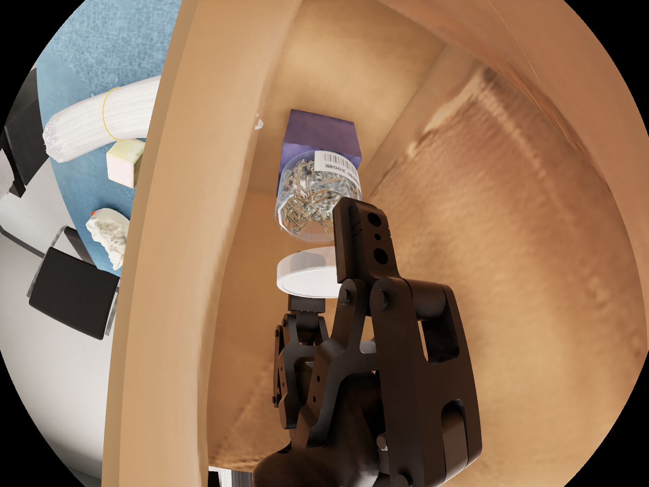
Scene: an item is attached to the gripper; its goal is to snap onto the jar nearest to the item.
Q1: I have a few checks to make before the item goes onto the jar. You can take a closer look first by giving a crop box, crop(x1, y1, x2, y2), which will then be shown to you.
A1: crop(260, 140, 460, 340)
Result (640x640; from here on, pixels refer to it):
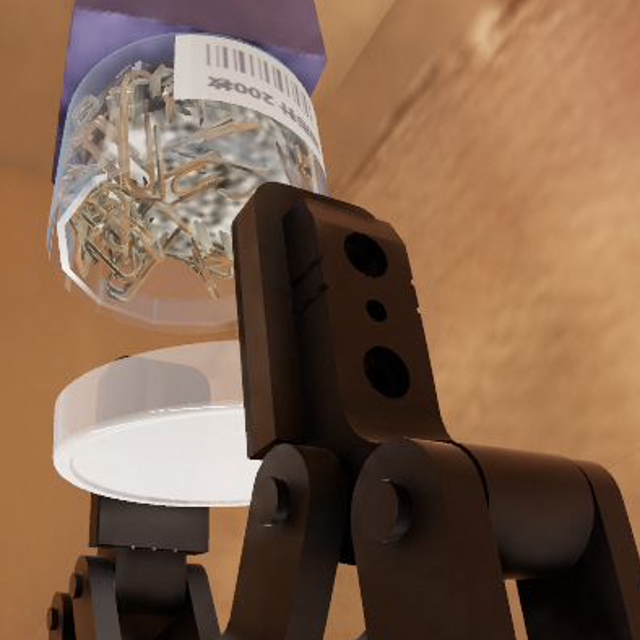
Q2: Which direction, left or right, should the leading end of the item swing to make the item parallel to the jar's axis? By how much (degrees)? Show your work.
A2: Leading end at (233, 415)
10 mm back along its center line: (236, 474)
If it were straight, that would be at (235, 471)
The difference has a component of 1.6 px right
At about 6.4 px/mm, that's 1.6 / 6.4 = 0.2 mm
Its rear end leans asin(0.2 / 10) = 1° that way, so its leading end points left
Answer: 1° right
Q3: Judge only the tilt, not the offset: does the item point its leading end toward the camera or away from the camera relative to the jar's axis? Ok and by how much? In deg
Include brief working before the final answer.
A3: Leading end at (233, 415)
10 mm back along its center line: (236, 474)
If it were straight, that would be at (235, 471)
The difference has a component of 3.6 px away from the camera
At about 2.5 px/mm, that's 3.6 / 2.5 = 1.4 mm
Its rear end leans asin(1.4 / 10) = 8° that way, so its leading end points toward the camera
Answer: 8° toward
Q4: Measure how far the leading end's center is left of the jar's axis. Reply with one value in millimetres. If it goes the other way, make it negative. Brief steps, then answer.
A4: Leading end at (233, 415), jar at (190, 250)
Gap along the axis ≈ 34.8 mm
Pushed straight on, it lands at (227, 249)
Its miss has a component of 36.7 px right
Scale that way ≈ 5.33 px/mm
Offset = 36.7 / 5.33 = 6.9 mm
Answer: -6.9
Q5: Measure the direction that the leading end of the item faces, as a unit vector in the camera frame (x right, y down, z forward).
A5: [-0.04, -0.90, 0.43]
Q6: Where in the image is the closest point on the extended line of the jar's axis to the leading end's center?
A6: (190, 416)
